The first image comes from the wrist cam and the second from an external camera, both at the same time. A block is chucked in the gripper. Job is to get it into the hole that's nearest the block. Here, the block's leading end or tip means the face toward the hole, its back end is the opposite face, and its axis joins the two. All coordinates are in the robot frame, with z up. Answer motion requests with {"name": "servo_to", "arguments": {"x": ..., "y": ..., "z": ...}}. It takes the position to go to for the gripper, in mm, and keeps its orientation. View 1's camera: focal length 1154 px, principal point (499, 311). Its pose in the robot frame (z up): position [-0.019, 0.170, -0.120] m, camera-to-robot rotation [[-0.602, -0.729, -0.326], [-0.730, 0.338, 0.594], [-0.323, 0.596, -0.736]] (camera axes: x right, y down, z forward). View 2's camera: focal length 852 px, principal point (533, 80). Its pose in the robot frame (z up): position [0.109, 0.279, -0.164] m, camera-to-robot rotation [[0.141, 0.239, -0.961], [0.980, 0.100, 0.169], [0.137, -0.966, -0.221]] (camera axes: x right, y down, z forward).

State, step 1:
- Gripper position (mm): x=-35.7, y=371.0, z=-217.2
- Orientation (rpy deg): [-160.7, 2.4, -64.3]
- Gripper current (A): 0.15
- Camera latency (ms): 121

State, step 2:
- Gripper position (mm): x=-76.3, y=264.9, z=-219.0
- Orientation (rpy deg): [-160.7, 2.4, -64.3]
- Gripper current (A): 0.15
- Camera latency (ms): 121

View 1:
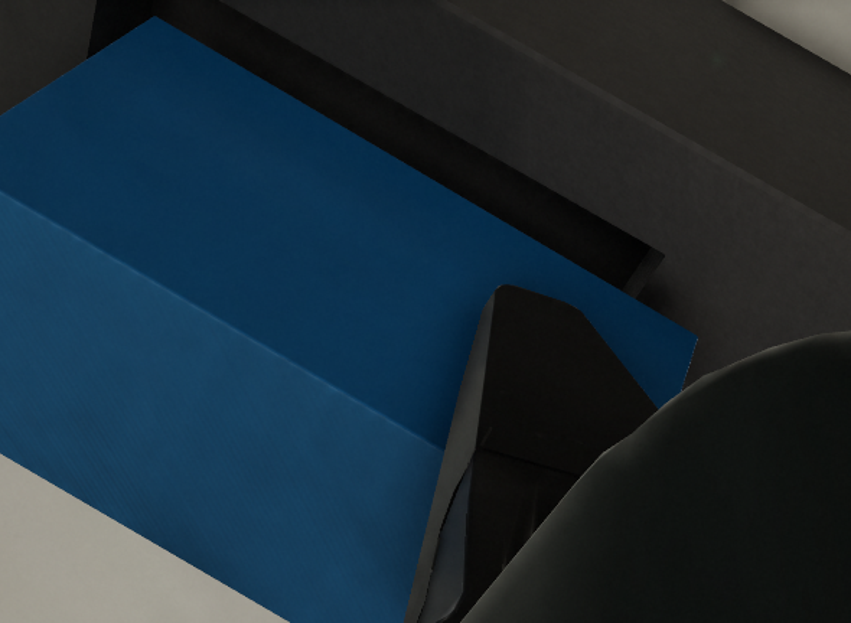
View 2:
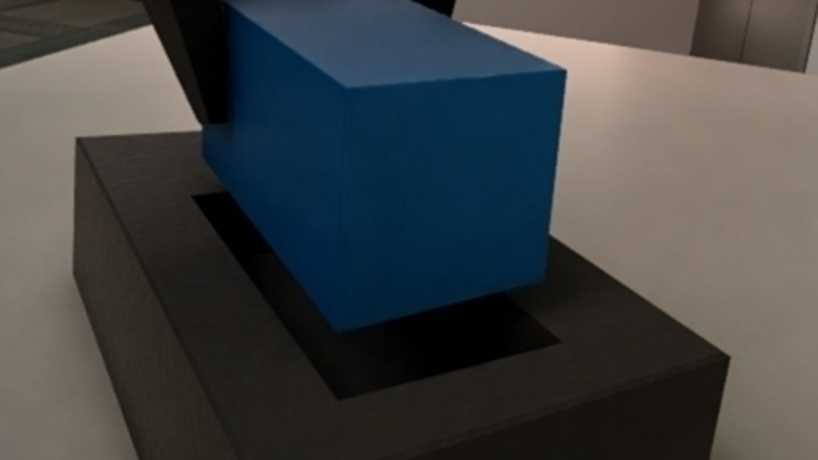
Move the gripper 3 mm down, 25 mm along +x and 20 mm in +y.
{"name": "servo_to", "arguments": {"x": -51.3, "y": 284.9, "z": -222.0}}

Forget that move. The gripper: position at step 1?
x=-35.7, y=371.0, z=-217.2
